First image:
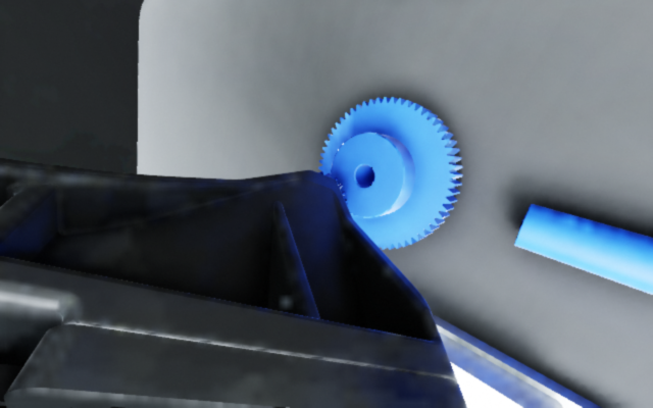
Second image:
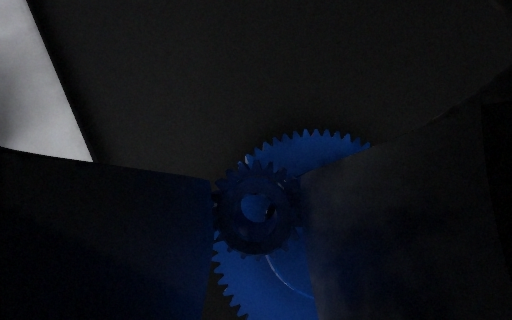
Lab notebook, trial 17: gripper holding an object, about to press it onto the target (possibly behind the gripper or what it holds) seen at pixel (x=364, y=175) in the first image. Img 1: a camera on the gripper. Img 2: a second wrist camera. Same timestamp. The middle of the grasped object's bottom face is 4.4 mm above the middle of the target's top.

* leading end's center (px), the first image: (323, 197)
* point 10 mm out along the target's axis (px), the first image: (350, 176)
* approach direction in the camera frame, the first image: [0.61, -0.09, 0.79]
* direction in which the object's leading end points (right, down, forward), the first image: [0.47, -0.32, 0.82]
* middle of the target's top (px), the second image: (328, 232)
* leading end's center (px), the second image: (258, 204)
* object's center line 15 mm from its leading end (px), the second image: (256, 213)
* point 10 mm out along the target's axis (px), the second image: (338, 229)
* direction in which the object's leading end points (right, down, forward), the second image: [0.04, 0.00, 1.00]
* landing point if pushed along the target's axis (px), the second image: (257, 207)
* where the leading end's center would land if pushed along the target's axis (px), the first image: (329, 196)

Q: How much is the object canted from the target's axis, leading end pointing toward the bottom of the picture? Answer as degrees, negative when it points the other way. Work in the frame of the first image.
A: -13

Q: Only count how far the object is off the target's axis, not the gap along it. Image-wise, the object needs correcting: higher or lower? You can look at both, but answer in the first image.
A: Higher

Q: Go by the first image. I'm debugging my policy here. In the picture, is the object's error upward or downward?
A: Downward

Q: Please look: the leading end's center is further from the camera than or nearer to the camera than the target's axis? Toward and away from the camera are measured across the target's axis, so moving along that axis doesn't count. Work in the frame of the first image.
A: further

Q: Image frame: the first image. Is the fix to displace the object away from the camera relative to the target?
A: No

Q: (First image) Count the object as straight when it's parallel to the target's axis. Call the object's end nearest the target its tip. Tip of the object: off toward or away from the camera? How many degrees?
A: Away, 7°

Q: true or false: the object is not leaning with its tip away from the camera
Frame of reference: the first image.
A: false
